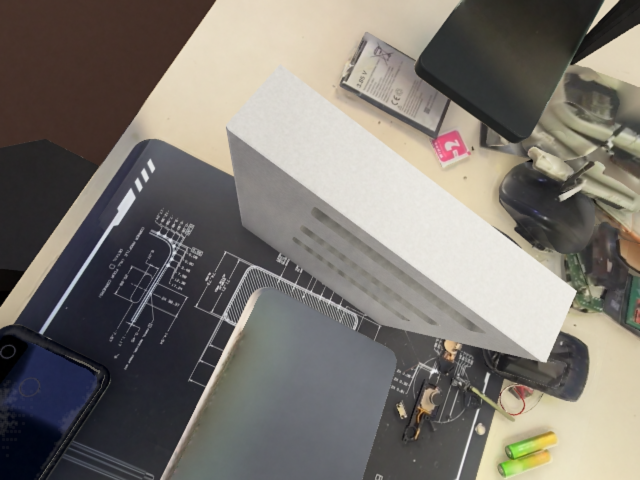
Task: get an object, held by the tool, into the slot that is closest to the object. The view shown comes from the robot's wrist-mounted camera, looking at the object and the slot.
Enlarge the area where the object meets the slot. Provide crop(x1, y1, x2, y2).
crop(100, 90, 490, 480)
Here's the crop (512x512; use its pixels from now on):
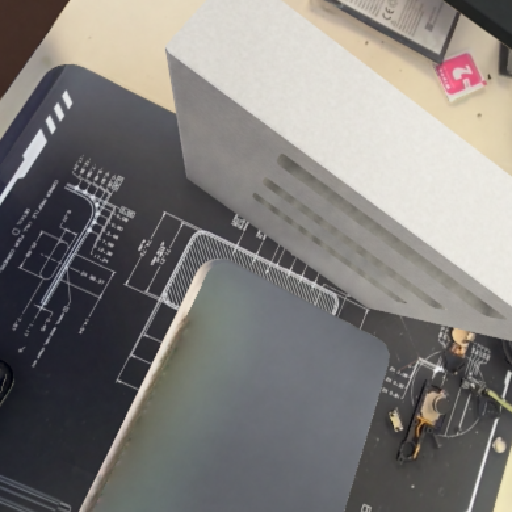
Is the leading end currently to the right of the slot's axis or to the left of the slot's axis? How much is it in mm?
3 mm left
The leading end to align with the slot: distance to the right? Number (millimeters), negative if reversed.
3
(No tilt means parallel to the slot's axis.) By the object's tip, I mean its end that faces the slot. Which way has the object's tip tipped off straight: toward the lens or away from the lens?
Away from the lens, by 4°.
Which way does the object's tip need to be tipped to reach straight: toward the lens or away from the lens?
Toward the lens, by 4°.
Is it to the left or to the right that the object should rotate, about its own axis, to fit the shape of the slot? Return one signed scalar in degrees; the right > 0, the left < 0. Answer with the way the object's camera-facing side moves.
-15
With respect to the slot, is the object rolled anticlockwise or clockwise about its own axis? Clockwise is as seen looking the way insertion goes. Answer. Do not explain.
Clockwise
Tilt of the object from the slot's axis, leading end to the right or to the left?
Left
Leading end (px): [307, 302]
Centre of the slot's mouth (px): [353, 245]
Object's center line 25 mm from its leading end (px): [278, 375]
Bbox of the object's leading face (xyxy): [216, 254, 388, 343]
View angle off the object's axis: 81°
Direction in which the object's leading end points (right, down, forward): [0.38, -0.85, 0.35]
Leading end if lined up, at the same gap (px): [314, 307]
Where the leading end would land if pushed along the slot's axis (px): [347, 240]
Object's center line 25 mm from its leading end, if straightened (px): [265, 367]
